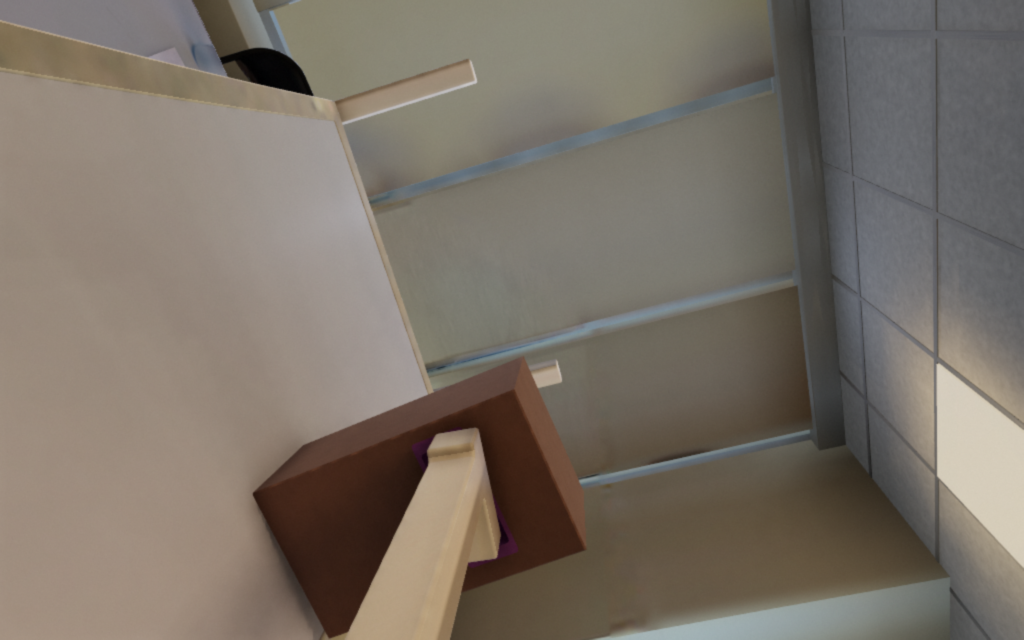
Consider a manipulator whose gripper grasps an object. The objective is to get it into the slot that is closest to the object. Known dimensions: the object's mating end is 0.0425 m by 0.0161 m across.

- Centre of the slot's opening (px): [465, 498]
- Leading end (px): [468, 484]
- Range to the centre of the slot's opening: 23.7 cm
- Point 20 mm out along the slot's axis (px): [455, 527]
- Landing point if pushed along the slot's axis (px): [469, 482]
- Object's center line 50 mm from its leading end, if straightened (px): [440, 564]

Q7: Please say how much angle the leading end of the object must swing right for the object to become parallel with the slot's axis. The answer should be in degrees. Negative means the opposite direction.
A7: 1

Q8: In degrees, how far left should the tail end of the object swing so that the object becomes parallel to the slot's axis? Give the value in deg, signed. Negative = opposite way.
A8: 1

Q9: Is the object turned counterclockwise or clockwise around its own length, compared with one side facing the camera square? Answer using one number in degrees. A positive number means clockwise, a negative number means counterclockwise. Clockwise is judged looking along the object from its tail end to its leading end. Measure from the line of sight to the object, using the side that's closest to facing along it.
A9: -27

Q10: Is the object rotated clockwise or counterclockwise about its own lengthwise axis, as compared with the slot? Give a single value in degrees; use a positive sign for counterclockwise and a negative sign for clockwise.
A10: -13

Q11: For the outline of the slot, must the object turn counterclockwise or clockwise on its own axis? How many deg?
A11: Counterclockwise, 13 degrees

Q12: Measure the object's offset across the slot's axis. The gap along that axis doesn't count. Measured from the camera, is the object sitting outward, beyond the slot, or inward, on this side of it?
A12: Inward

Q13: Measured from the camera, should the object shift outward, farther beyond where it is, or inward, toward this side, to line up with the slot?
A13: Outward
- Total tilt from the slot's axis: 1 degree
